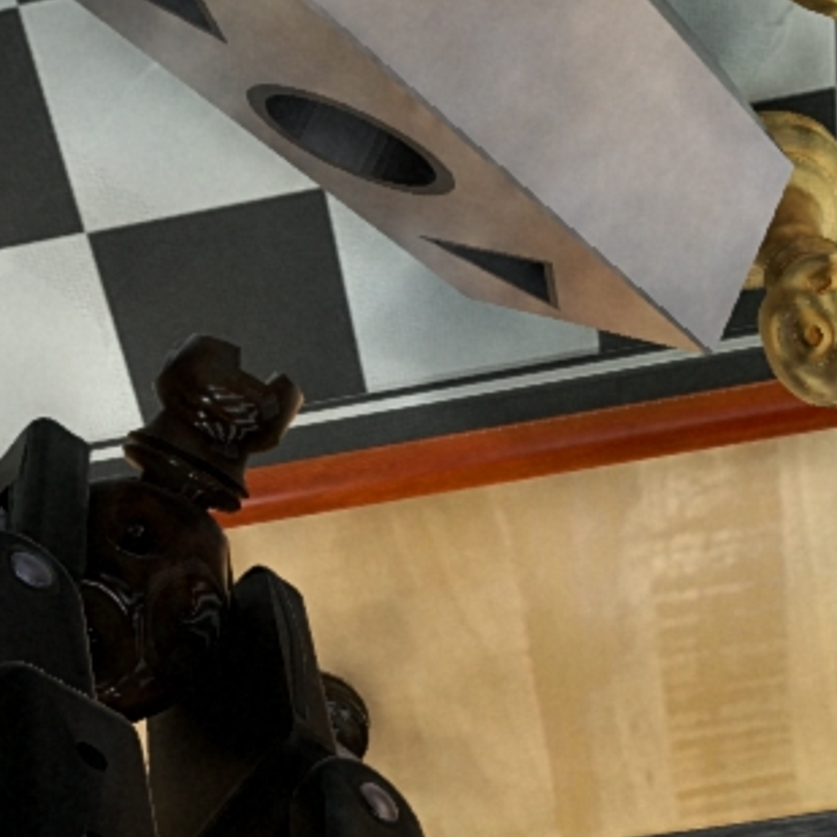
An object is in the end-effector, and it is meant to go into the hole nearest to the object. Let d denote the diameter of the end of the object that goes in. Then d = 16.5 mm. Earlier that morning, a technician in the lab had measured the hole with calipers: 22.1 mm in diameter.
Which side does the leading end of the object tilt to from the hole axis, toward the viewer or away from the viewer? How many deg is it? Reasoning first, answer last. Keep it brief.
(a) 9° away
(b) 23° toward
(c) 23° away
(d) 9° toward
If it were straight, the object would be seen about 84° from end-on
It's seen about 75° from end-on
Its tail end leans 84 - 75 = 9° toward the viewer, so its leading end points away from the viewer
Answer: a
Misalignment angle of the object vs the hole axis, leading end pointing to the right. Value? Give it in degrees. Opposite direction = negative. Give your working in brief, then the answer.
Leading end at [241, 365]
30 mm back along its center line: [122, 598]
If it were straight, that would be at [129, 602]
The difference has a component of 7.5 px to the left
At about 8.93 px/mm, that's 7.5 / 8.93 = 0.8 mm
Its tail end leans asin(0.8 / 30) = 2° that way, so its leading end points to the right
Answer: 2
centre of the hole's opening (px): [349, 141]
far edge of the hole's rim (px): [338, 163]
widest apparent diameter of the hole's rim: 188 px
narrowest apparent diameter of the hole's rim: 51 px
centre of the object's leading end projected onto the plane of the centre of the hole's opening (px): [347, 142]
